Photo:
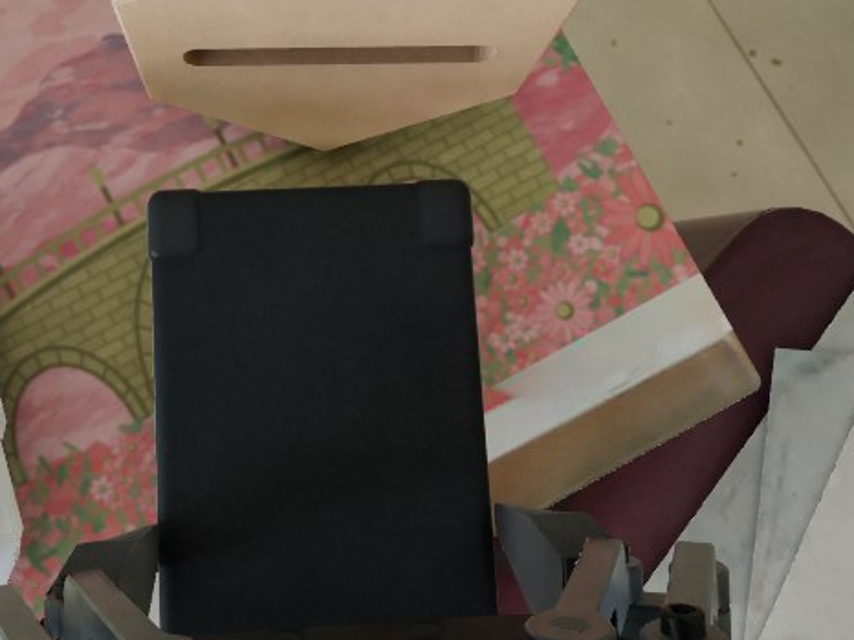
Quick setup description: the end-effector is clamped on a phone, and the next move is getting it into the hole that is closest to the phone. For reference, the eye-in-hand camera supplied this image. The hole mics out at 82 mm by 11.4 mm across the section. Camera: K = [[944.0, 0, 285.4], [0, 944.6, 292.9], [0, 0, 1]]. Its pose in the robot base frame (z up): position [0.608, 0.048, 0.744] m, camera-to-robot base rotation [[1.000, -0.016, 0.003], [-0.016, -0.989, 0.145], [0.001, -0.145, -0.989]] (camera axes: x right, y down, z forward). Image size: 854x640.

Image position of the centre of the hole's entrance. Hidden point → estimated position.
(339, 56)
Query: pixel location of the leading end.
(307, 184)
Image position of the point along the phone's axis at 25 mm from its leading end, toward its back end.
(312, 283)
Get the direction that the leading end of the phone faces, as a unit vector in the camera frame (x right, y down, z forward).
[-0.05, -0.99, 0.15]
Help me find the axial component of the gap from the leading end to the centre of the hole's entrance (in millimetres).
36
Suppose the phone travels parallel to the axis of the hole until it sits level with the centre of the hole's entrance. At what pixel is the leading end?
(305, 47)
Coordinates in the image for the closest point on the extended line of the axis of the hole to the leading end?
(342, 190)
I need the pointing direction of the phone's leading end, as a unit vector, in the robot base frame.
[-0.03, 1.00, -0.01]
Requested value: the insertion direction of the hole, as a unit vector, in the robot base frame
[0.00, 1.00, 0.00]
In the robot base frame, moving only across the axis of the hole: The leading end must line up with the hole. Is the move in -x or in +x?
+x
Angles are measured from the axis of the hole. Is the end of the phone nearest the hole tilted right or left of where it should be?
left
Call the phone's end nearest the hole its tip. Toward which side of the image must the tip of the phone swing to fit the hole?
Right
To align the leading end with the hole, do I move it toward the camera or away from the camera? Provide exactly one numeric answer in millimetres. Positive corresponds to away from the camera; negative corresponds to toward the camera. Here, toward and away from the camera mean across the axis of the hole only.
+6
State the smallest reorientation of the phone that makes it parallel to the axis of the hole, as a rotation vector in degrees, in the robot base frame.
[0, 0, -2]
